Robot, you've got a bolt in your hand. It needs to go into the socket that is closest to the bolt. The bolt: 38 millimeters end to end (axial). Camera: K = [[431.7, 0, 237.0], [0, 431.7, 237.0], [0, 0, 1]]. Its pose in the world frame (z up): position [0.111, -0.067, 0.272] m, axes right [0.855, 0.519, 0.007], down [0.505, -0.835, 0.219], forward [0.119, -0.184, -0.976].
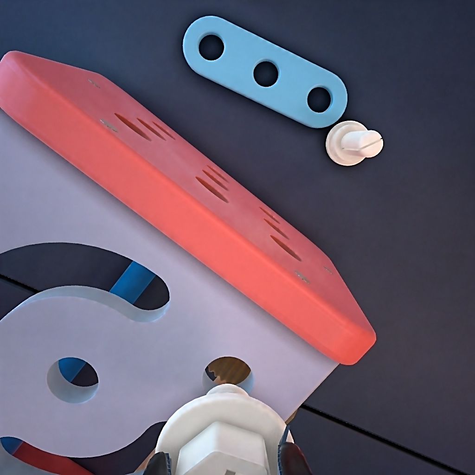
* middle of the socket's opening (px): [227, 379]
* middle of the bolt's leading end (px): [226, 402]
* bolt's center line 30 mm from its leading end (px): [223, 472]
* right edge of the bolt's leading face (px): [248, 403]
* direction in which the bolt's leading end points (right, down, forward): [-0.01, -0.15, 0.99]
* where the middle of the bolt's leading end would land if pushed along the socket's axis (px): [226, 391]
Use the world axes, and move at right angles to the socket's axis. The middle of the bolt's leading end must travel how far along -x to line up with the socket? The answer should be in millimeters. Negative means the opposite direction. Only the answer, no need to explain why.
+2
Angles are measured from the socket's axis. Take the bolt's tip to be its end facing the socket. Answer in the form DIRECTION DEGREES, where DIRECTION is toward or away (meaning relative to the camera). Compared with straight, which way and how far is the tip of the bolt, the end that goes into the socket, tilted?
away 4
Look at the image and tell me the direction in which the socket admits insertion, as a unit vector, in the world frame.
[0.00, 0.00, -1.00]
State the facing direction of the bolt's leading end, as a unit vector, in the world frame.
[0.04, -0.06, -1.00]
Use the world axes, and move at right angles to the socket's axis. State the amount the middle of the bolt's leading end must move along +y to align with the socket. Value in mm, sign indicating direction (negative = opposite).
+4
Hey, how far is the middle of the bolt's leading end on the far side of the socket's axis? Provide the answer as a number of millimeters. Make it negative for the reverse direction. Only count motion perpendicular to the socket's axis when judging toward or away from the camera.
+4
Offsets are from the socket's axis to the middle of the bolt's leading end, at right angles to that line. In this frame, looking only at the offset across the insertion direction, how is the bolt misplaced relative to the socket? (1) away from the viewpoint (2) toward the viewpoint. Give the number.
1
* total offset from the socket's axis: 4 mm
